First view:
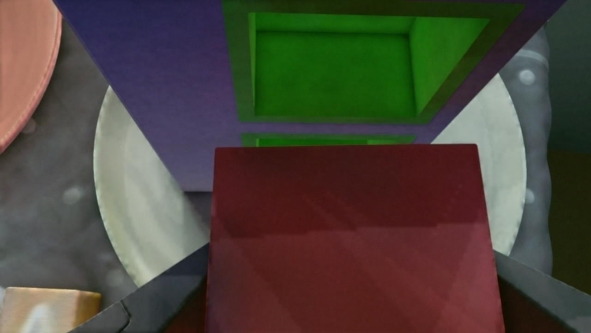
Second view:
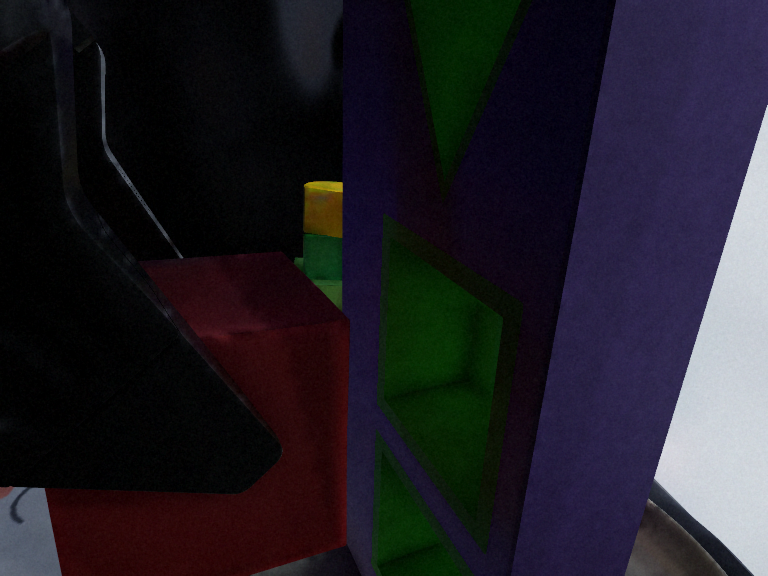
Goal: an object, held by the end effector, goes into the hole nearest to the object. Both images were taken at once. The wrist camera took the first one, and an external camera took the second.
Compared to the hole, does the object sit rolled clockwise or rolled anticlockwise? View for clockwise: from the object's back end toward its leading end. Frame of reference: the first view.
anticlockwise
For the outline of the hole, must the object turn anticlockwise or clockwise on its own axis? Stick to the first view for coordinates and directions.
clockwise
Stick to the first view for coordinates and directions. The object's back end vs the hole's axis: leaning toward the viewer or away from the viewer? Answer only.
toward
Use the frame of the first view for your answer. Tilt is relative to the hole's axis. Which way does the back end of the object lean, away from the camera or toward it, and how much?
Toward the camera, 2 degrees.
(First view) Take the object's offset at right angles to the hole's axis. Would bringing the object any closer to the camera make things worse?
Yes
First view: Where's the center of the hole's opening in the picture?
(350, 76)
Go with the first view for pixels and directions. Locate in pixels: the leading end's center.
(337, 184)
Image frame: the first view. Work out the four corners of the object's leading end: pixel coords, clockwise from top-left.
(214, 145), (478, 141), (418, 209), (246, 211)
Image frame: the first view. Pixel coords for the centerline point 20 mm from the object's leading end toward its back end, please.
(340, 269)
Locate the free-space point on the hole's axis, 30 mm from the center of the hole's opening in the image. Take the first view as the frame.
(356, 189)
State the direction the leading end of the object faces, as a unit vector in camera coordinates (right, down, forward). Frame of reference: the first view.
[0.00, -0.94, 0.33]
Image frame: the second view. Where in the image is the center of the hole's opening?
(429, 368)
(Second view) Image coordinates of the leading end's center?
(312, 382)
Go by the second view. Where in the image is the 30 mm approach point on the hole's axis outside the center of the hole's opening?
(311, 394)
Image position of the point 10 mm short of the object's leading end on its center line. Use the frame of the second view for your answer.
(268, 390)
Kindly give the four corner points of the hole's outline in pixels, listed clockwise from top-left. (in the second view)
(390, 236), (503, 317), (475, 521), (383, 399)
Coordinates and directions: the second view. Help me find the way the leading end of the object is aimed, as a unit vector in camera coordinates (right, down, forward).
[0.91, -0.10, 0.40]
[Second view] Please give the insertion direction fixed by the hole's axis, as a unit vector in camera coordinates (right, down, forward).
[0.91, -0.14, 0.39]
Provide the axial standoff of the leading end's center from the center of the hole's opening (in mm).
29
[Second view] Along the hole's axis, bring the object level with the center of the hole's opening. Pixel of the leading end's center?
(421, 359)
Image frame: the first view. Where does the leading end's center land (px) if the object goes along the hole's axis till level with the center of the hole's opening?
(333, 76)
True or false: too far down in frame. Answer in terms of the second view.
False
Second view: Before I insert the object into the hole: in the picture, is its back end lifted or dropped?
Lifted
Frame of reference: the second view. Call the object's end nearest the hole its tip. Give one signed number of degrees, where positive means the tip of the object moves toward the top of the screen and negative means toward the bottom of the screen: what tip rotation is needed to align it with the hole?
2
